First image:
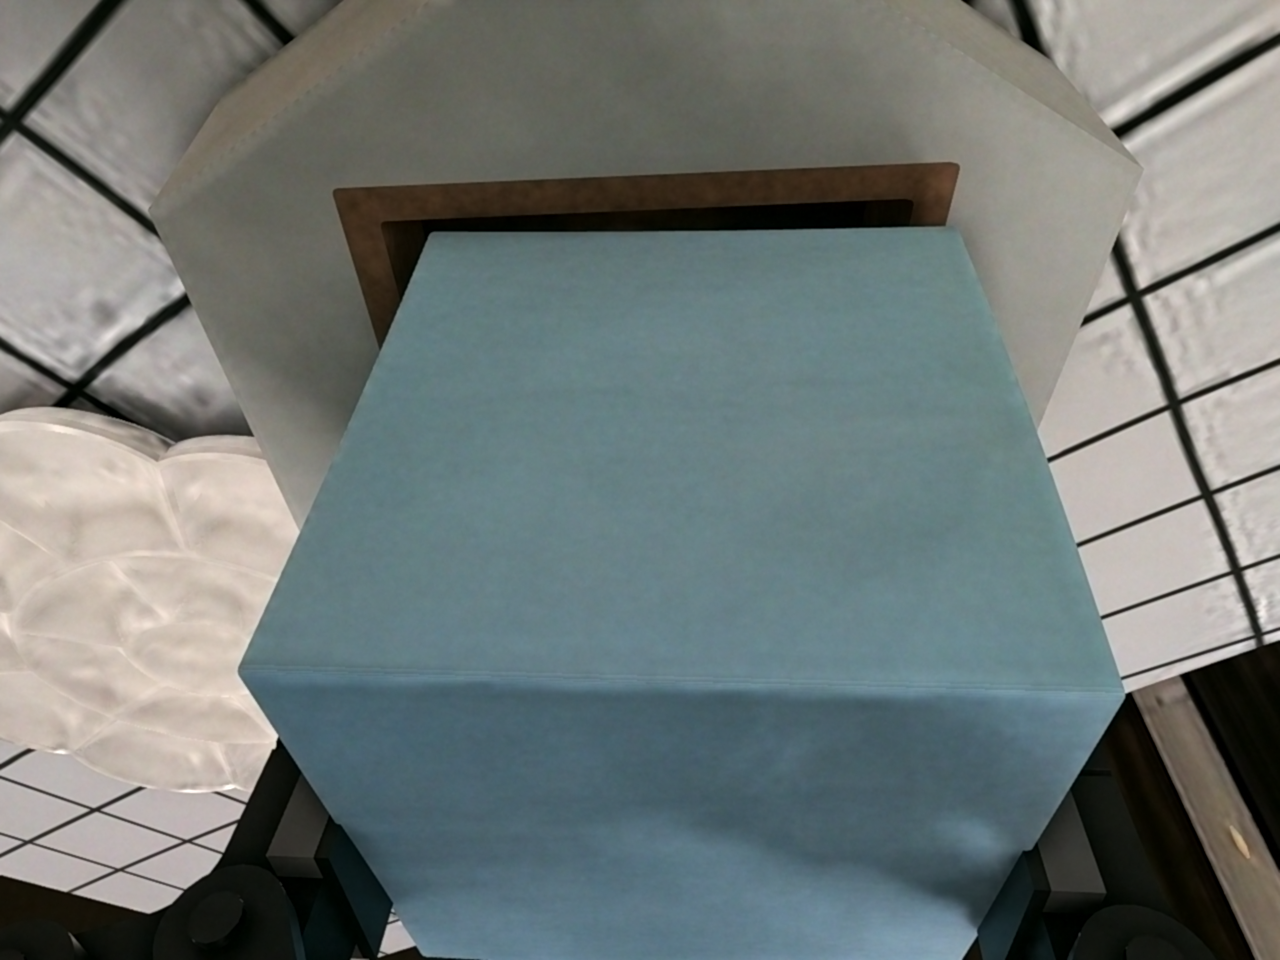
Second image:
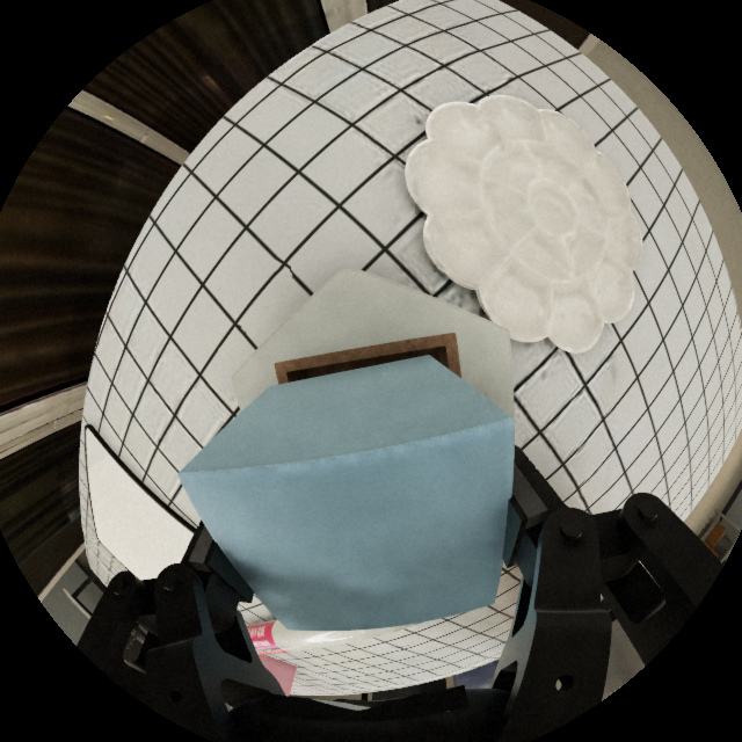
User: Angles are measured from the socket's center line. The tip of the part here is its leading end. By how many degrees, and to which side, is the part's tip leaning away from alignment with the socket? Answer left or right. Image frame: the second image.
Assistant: 6 degrees, left

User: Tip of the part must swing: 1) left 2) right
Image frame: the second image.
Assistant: 2

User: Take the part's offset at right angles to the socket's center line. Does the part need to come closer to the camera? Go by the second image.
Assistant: Yes.

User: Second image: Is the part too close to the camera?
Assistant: No.

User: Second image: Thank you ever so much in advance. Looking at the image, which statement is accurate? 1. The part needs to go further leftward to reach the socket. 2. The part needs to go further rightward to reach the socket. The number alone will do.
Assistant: 2
